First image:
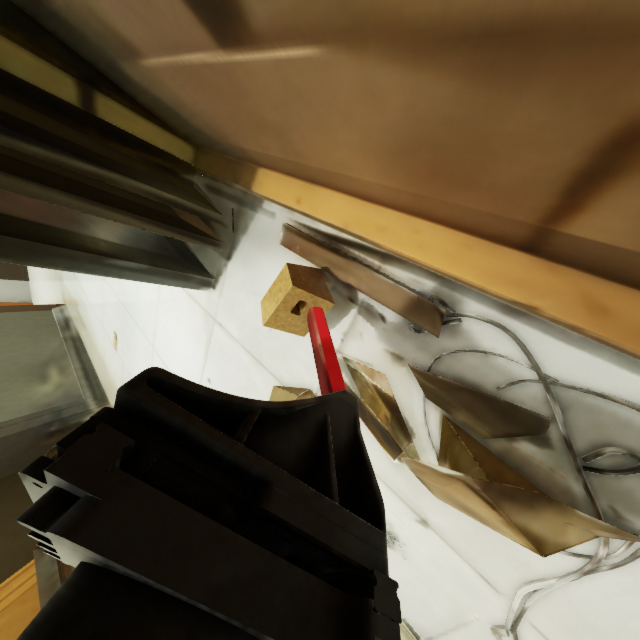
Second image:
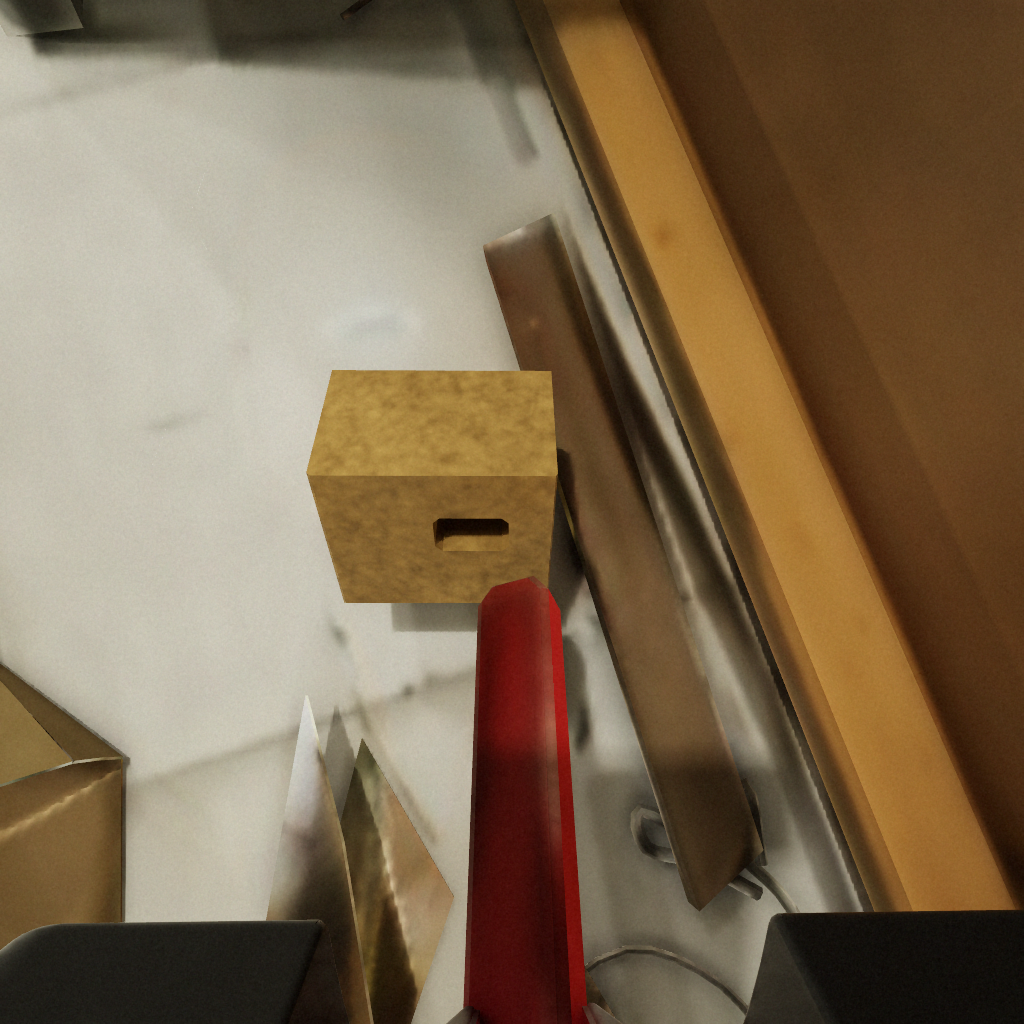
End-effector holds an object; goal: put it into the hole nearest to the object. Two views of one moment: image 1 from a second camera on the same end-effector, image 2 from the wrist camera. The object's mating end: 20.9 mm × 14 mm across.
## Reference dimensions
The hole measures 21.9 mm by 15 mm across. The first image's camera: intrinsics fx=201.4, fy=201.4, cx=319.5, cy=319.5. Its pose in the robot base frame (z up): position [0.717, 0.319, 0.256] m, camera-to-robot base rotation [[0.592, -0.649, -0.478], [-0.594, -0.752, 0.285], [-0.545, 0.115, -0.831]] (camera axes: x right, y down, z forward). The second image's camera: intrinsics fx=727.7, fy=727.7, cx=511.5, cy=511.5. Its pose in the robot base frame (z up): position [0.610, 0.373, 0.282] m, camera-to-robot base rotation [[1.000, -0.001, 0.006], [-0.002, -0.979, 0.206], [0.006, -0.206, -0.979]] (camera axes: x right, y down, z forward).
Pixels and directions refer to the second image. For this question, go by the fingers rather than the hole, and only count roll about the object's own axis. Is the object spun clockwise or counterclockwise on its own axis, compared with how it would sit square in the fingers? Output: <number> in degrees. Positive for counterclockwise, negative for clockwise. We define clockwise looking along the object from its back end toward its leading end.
+21

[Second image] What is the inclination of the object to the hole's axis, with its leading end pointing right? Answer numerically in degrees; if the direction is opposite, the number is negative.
+1

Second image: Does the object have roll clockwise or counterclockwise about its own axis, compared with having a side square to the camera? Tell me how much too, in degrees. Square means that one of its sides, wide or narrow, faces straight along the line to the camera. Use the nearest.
counterclockwise, 21°

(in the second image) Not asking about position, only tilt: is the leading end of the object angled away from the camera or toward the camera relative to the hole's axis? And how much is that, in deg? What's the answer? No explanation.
away, 5°

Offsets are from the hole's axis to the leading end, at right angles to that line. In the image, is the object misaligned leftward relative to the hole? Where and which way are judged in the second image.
No

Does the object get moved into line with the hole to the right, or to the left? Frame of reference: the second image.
left

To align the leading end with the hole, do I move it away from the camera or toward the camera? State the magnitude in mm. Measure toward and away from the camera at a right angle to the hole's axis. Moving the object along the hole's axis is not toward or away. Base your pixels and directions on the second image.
toward, 5.5 mm

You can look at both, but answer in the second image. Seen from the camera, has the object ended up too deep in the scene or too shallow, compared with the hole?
Too deep

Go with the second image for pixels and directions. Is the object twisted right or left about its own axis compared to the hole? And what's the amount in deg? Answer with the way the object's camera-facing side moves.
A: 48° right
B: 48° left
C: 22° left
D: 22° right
C

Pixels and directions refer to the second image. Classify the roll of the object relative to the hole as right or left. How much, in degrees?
left, 22°
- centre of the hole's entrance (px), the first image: (300, 308)
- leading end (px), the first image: (314, 311)
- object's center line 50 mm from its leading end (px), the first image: (322, 346)
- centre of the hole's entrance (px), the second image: (471, 535)
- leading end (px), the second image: (519, 591)
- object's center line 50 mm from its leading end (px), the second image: (520, 755)
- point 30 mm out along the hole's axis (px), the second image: (467, 622)
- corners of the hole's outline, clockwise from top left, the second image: (431, 518), (508, 518), (508, 551), (435, 550)
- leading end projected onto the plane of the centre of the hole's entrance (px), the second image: (518, 547)
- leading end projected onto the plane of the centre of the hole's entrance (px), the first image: (310, 301)
